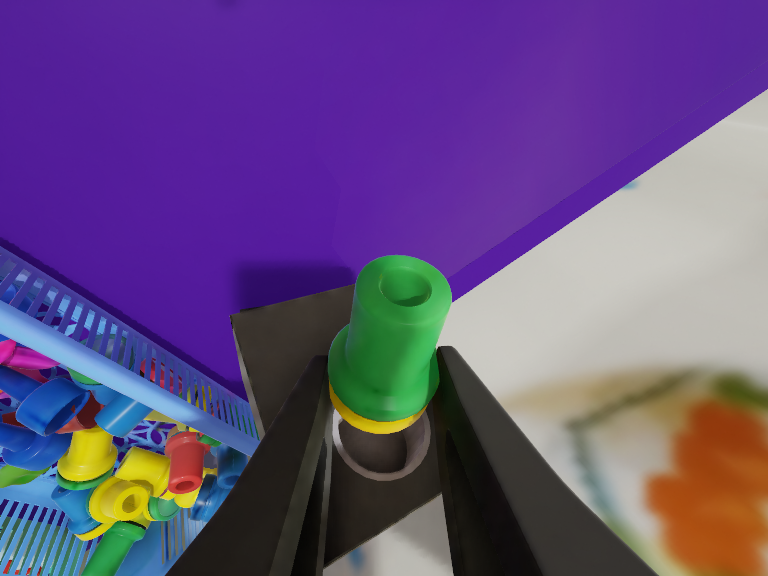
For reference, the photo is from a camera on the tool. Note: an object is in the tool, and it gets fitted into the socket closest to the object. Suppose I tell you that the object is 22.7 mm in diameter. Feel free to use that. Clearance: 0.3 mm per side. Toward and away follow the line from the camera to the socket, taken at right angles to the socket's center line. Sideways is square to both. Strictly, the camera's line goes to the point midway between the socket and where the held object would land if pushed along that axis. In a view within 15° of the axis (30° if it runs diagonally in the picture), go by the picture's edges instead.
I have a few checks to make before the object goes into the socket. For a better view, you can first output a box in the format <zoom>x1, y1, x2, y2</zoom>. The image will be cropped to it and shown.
<zoom>220, 260, 520, 560</zoom>
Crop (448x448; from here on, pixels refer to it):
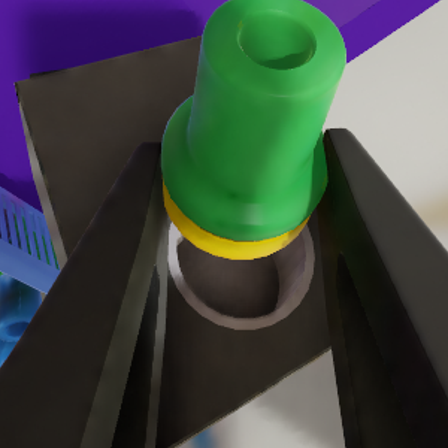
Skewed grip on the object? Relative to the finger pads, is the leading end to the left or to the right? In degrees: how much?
7° left
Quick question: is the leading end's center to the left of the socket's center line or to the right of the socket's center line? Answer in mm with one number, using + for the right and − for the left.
-5.1
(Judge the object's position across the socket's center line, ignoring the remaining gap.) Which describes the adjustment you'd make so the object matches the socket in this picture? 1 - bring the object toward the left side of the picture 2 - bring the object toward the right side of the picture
2
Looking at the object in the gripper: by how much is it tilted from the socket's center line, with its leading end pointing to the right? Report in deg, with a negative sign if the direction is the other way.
4
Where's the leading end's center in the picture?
(238, 183)
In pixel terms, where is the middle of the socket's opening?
(242, 246)
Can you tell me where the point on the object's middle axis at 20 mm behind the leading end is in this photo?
(259, 102)
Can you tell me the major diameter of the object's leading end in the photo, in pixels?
153
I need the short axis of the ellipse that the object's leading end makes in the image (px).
138
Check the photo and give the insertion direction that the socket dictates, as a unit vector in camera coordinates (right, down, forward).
[-0.21, 0.65, 0.73]
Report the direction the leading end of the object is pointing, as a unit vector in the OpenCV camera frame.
[-0.14, 0.68, 0.72]
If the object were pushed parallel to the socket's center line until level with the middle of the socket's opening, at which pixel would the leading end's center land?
(214, 238)
